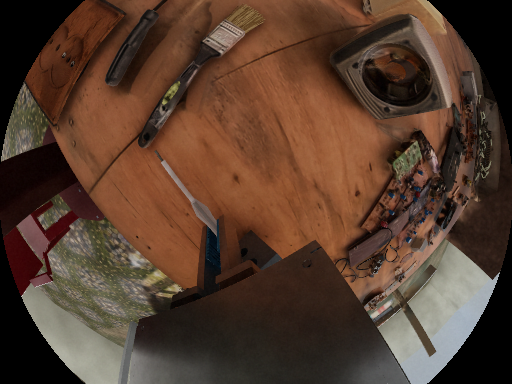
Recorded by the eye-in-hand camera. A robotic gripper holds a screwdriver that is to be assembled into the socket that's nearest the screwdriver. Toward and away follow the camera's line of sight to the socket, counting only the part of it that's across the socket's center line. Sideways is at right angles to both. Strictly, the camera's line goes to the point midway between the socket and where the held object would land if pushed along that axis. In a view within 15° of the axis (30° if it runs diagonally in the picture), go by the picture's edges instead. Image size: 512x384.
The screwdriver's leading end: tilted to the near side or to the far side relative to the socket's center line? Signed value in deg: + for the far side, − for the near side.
-0.9
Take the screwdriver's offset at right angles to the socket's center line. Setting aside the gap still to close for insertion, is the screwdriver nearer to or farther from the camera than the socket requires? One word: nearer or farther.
farther
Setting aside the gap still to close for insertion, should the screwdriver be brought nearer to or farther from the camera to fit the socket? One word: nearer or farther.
nearer
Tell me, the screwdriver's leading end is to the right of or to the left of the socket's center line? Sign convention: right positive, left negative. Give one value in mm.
-3.4
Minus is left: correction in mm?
3.4 mm
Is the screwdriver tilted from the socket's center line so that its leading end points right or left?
left
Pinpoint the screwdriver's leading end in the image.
[238, 252]
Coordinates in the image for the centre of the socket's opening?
[242, 252]
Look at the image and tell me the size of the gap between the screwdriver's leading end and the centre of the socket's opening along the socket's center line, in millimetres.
2.7
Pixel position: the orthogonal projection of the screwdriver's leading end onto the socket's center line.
[241, 251]
